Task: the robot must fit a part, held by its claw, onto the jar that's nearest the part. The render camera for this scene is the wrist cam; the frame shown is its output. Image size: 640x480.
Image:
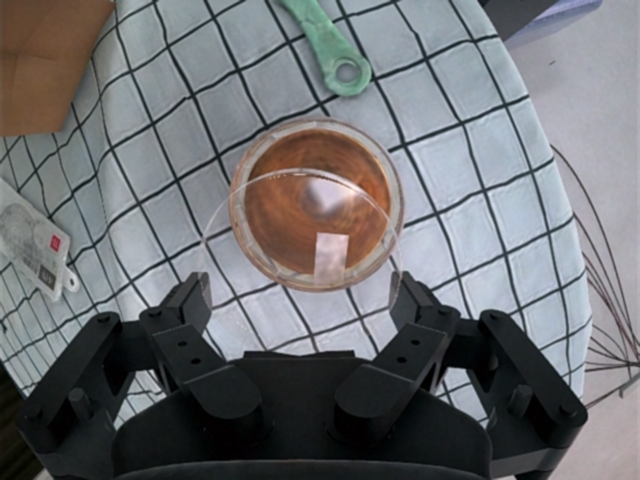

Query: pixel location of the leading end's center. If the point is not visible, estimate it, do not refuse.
[300, 266]

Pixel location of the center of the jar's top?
[314, 207]

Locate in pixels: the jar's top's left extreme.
[227, 207]

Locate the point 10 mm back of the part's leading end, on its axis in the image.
[299, 276]

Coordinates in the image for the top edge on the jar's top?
[314, 114]

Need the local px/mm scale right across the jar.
2.2

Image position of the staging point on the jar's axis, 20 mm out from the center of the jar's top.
[309, 213]

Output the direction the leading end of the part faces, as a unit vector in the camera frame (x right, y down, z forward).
[-0.05, -0.33, 0.94]

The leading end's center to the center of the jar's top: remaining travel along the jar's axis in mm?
Can't tell exactly from nearly end-on: probably 5 to 21 mm. A look from the side would settle it.

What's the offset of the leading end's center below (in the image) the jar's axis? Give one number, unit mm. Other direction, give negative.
24.6

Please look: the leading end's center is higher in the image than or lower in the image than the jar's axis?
lower

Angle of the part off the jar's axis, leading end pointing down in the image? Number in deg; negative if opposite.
-7

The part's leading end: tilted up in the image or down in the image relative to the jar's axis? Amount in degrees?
up, 7°

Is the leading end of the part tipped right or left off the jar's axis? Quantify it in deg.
left, 8°

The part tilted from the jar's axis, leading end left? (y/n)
yes
